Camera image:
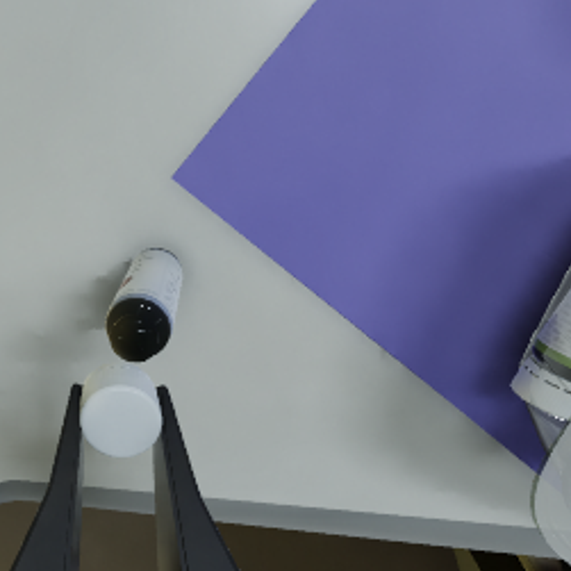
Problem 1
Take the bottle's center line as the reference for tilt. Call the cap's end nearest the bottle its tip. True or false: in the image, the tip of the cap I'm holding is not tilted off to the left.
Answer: False

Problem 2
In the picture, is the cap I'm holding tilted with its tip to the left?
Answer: Yes

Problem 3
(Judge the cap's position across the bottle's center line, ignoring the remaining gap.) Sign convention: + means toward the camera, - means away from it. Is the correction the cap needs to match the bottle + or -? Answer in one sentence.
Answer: The correction is +.

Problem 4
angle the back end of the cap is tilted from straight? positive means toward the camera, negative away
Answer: +9°
